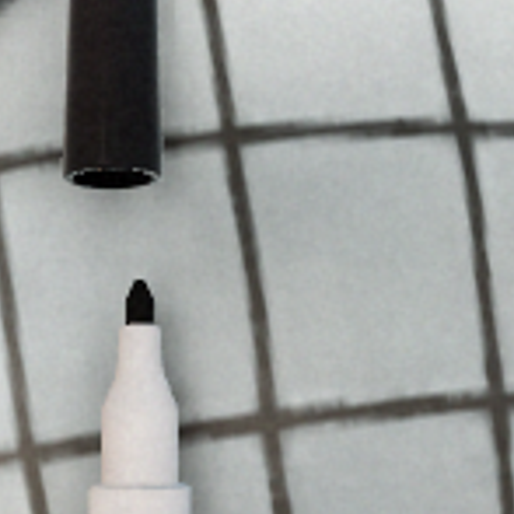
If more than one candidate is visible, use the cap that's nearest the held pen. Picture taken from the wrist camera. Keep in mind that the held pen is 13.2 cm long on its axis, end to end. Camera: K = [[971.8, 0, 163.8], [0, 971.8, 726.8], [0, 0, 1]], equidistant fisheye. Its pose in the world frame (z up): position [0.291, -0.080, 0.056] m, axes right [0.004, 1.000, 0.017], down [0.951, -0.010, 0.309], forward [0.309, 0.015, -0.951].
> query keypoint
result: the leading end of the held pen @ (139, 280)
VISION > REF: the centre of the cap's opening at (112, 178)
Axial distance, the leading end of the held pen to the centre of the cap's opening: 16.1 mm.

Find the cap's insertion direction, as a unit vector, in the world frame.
[-1.00, 0.00, 0.00]

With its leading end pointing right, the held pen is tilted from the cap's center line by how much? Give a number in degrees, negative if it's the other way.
0.4

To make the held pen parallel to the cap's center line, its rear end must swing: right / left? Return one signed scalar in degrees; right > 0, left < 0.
0.4

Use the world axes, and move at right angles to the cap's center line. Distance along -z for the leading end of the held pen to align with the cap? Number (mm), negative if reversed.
-0.4

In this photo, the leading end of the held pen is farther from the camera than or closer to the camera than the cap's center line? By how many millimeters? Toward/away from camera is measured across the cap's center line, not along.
Unclear from this view: probably between 5.0 mm closer and 5.0 mm farther. A closer look or another angle would help.

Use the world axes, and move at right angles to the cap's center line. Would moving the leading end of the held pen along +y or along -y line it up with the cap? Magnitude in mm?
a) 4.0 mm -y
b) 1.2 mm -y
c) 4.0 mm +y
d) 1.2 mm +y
a

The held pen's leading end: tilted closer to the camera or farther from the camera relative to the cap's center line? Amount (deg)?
farther, 1.0°
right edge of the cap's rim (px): (152, 178)
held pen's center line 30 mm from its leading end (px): (139, 476)
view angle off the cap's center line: 75.7°
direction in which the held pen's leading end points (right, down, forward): [0.00, -0.96, -0.29]
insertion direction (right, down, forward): [0.00, -0.95, -0.31]
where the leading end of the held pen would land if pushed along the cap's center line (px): (139, 179)
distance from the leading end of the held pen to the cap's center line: 4.0 mm
